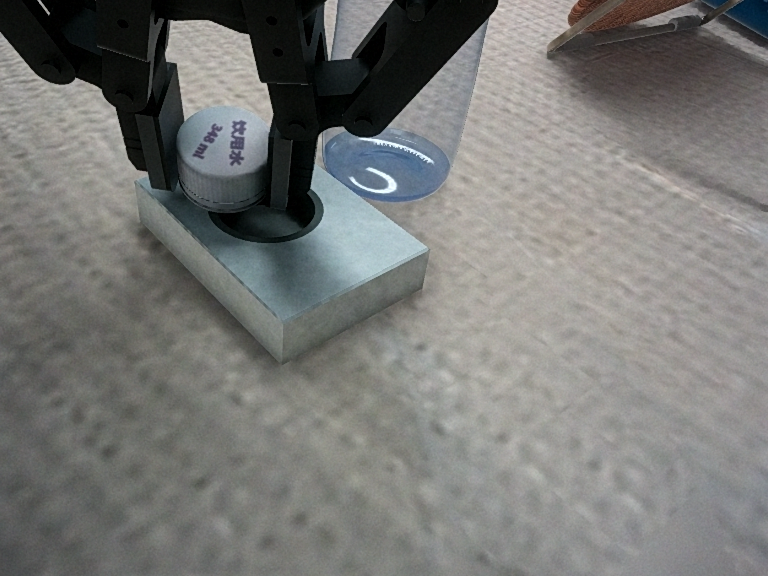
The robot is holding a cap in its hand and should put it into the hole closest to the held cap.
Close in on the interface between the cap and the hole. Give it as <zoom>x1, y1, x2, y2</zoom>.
<zoom>40, 0, 380, 340</zoom>
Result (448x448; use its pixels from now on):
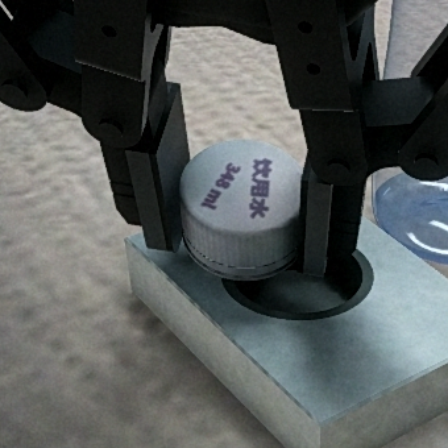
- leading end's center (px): [245, 230]
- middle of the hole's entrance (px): [298, 273]
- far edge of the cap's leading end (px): [245, 183]
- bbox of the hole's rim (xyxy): [232, 236, 362, 312]
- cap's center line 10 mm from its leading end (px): [244, 205]
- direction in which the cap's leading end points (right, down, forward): [-0.15, 0.48, 0.86]
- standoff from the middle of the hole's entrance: 7.8 mm
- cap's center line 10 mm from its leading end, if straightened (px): [244, 196]
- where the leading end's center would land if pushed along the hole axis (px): [246, 256]

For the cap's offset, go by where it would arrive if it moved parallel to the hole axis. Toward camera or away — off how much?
7.2 mm away from the camera.

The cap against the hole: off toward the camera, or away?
away

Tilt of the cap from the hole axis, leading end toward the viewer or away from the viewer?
away

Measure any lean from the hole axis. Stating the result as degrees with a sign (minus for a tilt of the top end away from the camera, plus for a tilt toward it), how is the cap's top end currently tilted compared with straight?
+19°
